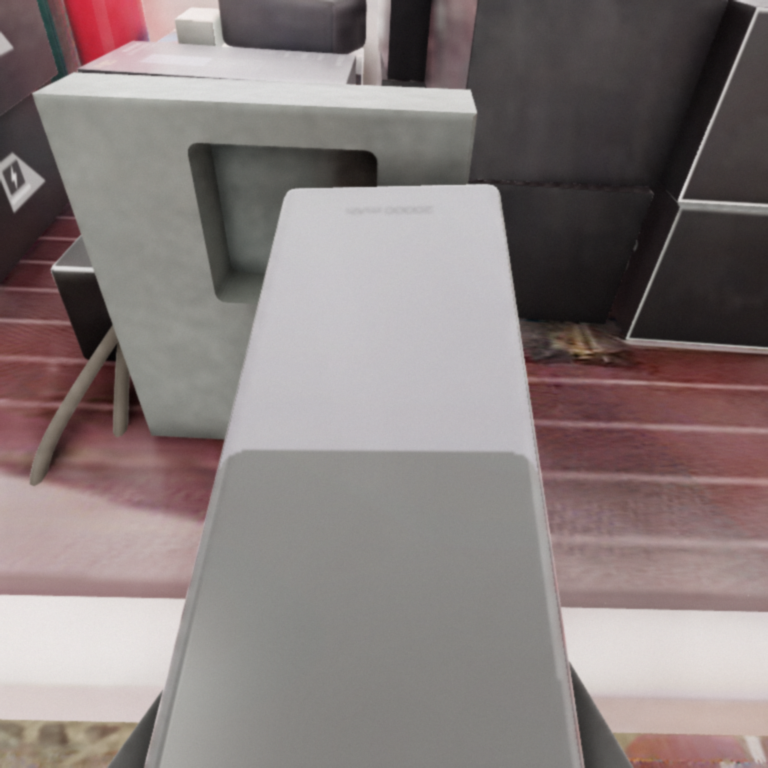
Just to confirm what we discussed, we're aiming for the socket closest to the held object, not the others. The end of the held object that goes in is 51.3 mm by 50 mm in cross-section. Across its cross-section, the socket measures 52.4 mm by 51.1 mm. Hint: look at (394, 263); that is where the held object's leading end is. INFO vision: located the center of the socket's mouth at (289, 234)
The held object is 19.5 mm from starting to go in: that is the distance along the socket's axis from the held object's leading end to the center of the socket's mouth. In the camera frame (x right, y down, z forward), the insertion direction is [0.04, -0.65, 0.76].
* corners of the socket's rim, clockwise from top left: (185, 142), (377, 151), (374, 309), (216, 302)
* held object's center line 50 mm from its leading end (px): (388, 416)
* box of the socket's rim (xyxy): [185, 142, 377, 309]
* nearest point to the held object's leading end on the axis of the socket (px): (276, 266)
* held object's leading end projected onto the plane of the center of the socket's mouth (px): (396, 231)
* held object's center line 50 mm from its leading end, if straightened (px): (387, 383)

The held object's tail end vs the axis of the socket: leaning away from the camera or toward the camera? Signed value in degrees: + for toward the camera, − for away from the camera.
-12

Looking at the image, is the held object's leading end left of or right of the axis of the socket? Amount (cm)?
right, 3.10 cm

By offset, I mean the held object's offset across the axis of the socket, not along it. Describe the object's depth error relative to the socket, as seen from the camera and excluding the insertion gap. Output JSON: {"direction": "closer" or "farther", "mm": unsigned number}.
{"direction": "closer", "mm": 9.7}

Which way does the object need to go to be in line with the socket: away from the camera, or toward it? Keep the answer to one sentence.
It needs to go away from the camera.

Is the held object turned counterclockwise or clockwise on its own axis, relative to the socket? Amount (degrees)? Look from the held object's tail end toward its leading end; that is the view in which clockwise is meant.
counterclockwise, 4°

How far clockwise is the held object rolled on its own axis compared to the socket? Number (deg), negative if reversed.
-4

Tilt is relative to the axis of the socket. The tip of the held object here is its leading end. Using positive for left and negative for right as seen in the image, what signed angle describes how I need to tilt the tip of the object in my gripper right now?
-3°

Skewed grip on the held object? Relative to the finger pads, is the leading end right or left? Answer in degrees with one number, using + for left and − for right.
-1
